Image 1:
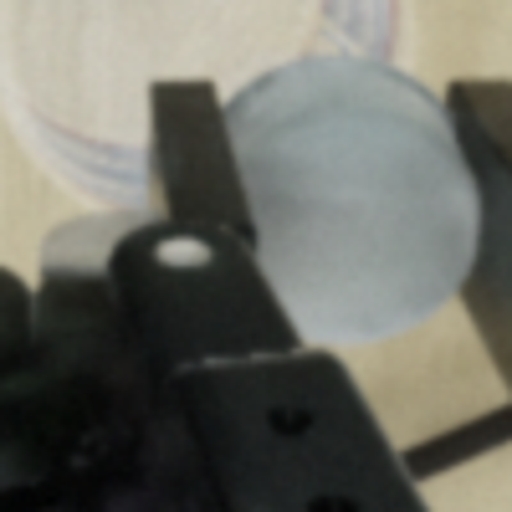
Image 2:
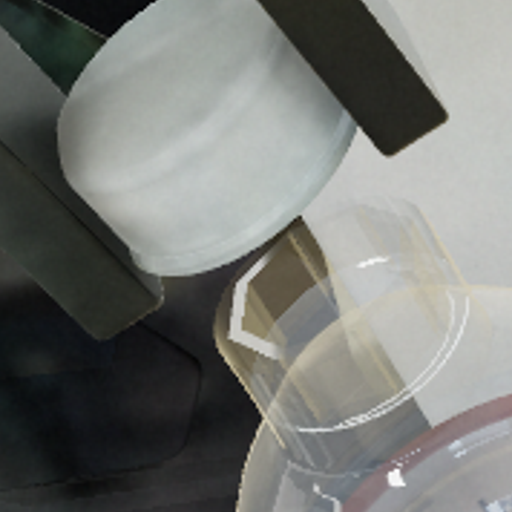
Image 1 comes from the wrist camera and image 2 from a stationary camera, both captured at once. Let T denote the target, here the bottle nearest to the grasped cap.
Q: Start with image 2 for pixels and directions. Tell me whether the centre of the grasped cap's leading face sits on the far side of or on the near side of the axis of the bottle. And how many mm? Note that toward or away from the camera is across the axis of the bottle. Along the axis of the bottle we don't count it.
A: 0 mm
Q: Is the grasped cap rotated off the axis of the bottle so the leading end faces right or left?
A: right
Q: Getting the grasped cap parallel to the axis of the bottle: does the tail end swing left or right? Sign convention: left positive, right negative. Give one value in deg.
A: -8
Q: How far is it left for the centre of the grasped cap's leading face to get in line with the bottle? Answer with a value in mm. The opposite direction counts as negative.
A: 0
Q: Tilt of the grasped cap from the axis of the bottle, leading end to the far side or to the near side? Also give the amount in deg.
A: 5° to the far side
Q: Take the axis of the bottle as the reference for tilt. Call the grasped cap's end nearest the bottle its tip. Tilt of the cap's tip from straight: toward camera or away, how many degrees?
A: Away, 5°
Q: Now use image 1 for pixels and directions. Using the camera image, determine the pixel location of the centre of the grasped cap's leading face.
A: (329, 179)
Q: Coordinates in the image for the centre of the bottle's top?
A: (289, 128)
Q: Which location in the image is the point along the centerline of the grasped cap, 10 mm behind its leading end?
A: (346, 223)
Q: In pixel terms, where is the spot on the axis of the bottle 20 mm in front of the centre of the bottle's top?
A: (341, 186)
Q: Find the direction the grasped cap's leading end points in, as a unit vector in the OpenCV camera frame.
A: [0.02, -0.30, 0.95]
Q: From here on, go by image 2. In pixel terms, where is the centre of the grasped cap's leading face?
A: (237, 153)
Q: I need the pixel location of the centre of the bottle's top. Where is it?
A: (320, 278)
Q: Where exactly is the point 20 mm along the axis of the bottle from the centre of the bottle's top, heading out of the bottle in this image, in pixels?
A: (227, 130)
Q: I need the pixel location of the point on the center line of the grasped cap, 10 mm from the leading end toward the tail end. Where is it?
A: (177, 86)
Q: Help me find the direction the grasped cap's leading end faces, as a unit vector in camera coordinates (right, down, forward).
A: [0.55, 0.67, 0.50]
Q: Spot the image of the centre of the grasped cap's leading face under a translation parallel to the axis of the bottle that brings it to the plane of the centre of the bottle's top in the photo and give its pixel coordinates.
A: (317, 280)
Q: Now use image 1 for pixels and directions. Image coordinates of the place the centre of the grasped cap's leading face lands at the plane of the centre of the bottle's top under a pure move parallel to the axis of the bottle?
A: (286, 129)
